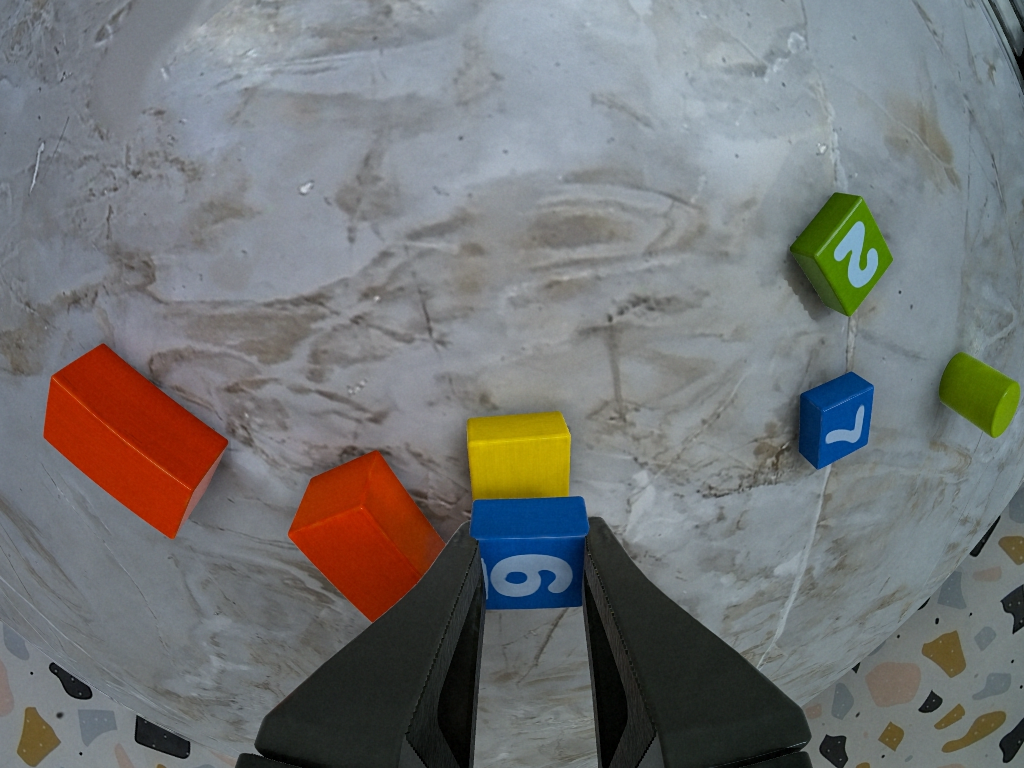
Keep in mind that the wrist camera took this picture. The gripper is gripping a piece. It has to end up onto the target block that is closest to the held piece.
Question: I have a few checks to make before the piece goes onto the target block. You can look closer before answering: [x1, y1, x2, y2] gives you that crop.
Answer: [380, 380, 620, 620]
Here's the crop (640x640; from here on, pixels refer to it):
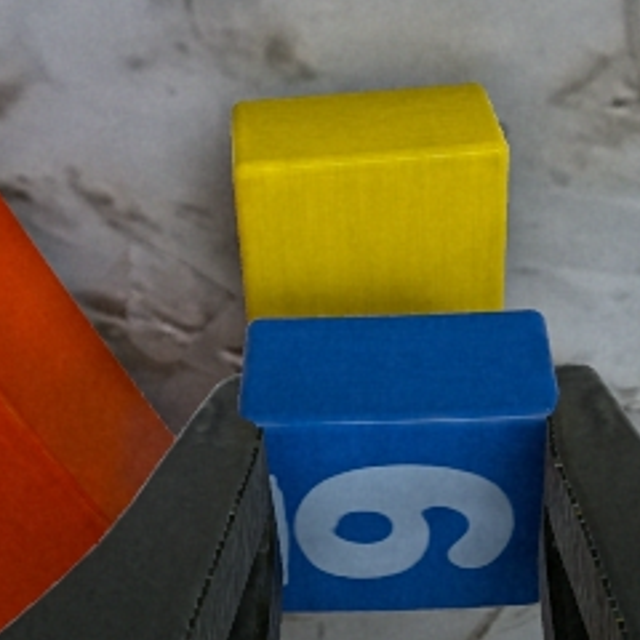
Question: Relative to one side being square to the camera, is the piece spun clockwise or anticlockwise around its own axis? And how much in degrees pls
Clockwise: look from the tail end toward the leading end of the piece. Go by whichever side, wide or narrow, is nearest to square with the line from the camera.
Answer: 0.3° clockwise
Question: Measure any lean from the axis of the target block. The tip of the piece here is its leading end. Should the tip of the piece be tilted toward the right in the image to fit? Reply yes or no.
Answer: no
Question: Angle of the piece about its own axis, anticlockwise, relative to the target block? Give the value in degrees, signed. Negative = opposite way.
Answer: 0.3
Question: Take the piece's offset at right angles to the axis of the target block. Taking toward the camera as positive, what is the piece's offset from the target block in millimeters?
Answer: -5.9 mm
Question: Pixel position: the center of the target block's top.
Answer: [376, 270]
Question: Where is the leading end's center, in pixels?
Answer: [398, 414]
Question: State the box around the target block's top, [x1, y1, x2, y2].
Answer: [232, 146, 511, 379]
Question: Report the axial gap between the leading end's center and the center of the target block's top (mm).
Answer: 16.5
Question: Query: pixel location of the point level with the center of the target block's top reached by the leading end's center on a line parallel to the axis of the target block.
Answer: [379, 313]
